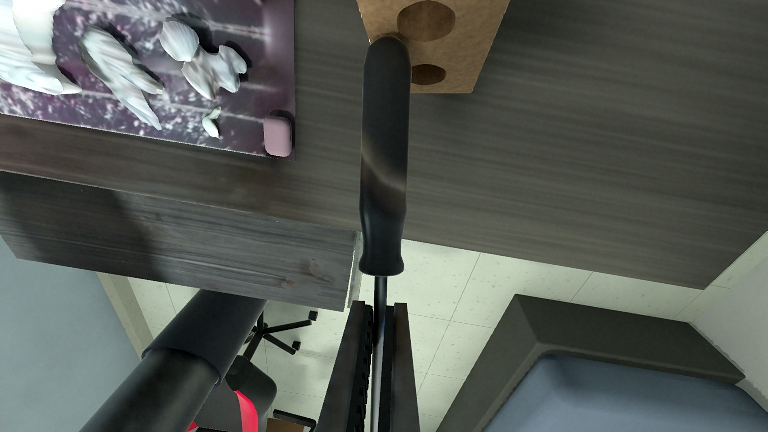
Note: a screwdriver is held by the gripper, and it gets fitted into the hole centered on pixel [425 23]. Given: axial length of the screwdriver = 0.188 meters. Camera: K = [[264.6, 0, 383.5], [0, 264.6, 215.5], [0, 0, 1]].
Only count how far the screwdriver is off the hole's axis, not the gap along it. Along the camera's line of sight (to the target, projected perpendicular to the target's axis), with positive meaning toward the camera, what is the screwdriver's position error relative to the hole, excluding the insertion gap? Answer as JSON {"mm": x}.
{"mm": -9}

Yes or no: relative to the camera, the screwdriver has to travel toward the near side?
Yes

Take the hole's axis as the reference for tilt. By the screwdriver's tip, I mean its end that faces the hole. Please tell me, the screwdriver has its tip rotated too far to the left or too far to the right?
Too far to the left.

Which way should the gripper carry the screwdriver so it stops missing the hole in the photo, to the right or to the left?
It should carry it to the right.
